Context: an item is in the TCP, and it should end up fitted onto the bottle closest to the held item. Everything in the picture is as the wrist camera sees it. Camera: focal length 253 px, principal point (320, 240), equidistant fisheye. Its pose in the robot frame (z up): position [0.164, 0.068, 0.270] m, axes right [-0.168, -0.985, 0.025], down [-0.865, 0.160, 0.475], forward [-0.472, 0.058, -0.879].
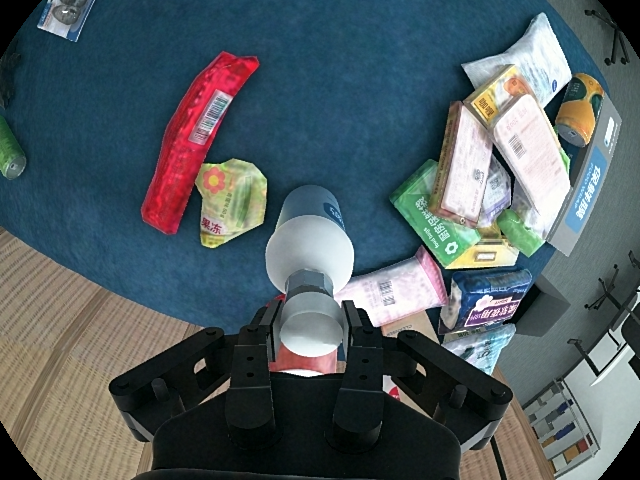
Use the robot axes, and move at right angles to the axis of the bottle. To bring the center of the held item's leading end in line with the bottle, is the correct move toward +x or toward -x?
+x

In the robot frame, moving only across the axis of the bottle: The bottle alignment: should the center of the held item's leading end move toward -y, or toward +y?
+y

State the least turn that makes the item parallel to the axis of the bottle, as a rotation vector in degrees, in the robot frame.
[-1, -6, 0]

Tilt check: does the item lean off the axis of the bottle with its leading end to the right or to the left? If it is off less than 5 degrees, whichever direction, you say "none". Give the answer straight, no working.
none

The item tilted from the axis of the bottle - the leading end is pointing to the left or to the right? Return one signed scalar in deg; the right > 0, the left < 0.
+1

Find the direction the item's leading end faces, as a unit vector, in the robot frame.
[-0.11, 0.01, -0.99]

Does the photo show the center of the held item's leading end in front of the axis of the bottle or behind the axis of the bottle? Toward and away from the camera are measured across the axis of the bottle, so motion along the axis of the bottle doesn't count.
behind

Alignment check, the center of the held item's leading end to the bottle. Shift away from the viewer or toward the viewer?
toward

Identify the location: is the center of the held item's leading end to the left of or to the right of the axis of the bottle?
right

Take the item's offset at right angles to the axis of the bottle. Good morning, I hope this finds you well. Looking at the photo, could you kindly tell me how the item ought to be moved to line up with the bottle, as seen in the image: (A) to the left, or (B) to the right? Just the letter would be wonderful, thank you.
A

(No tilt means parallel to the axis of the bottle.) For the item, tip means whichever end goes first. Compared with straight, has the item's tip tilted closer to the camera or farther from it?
Farther from the camera.

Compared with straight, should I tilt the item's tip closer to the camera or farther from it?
Closer to the camera.

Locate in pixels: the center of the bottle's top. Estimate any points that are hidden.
(308, 303)

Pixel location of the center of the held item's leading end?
(311, 316)

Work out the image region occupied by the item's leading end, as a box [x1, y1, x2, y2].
[281, 291, 342, 337]

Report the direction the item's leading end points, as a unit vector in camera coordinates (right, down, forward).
[-0.02, -0.38, 0.93]

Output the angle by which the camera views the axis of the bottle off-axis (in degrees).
43 degrees

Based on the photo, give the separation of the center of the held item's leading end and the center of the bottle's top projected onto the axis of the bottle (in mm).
7.4 mm

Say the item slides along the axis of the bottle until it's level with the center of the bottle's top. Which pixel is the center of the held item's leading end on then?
(311, 308)
